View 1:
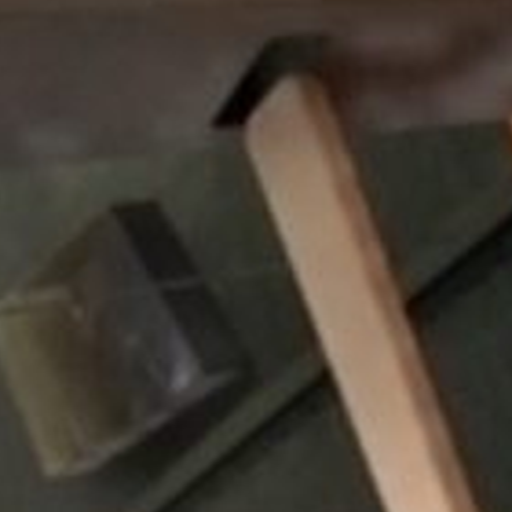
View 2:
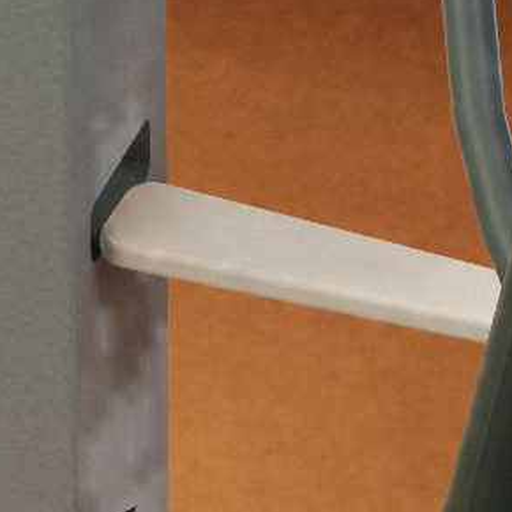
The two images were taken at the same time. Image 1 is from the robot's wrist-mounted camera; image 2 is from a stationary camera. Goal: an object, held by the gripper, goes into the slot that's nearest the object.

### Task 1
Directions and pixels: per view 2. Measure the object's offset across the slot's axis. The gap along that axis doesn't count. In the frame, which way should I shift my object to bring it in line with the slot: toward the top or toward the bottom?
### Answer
top
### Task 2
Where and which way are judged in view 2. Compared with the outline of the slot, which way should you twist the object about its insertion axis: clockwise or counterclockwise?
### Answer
Twist it counterclockwise.
